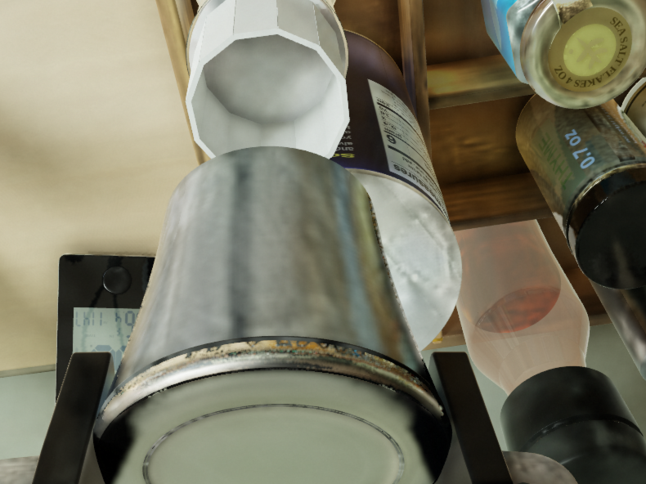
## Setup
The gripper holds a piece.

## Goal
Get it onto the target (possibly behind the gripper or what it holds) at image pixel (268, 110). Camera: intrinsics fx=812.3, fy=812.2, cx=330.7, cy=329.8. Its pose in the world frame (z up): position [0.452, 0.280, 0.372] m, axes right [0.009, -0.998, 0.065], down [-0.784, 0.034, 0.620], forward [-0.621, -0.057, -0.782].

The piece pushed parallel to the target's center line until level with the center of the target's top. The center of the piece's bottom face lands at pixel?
(270, 150)
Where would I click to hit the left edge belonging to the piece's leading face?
(164, 229)
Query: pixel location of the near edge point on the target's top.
(267, 28)
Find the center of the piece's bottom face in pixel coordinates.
(271, 228)
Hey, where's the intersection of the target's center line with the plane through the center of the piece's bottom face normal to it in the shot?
(269, 184)
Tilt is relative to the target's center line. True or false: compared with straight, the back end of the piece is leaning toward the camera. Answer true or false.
false
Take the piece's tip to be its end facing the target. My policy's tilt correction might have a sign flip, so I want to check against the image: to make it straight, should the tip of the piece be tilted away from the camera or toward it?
The tip should be tilted away from the camera.
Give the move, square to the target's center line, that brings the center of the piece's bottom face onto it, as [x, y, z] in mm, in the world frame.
[11.1, -0.1, 0.0]
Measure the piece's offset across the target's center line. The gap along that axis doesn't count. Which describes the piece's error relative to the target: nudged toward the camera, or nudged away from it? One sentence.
It's nudged away from the camera.
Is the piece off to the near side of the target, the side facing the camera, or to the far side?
far
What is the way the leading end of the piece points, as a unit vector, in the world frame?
[0.24, -0.01, -0.97]
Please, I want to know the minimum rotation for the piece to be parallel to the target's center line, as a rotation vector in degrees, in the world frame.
[0, 14, 0]
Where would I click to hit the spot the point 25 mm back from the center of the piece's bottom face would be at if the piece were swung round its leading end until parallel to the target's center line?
(272, 293)
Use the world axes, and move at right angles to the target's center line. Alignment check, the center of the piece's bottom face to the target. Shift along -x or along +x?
+x
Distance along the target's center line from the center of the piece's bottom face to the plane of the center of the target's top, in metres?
0.039 m
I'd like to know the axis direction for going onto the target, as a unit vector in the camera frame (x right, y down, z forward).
[-0.07, -0.62, 0.78]
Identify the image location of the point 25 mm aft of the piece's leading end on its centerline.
(272, 314)
